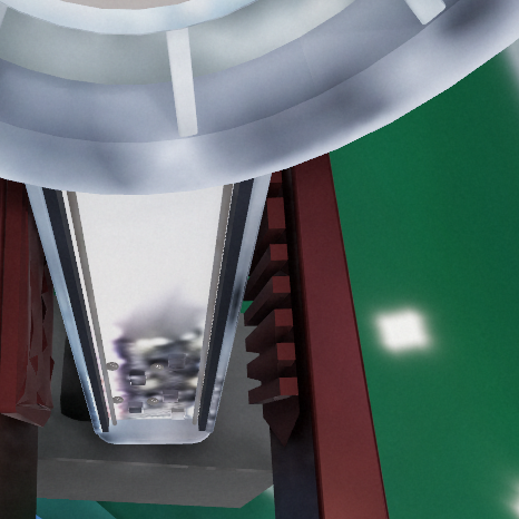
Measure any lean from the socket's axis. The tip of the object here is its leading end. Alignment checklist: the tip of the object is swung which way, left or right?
right
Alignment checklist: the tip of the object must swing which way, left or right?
left
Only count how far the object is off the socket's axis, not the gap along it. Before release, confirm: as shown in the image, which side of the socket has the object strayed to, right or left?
Right
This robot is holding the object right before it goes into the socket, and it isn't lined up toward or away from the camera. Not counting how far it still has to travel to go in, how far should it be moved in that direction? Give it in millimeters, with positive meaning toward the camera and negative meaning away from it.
-5 mm
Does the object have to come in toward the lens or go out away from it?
out
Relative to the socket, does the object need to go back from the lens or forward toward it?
Back from the lens, 5 mm.
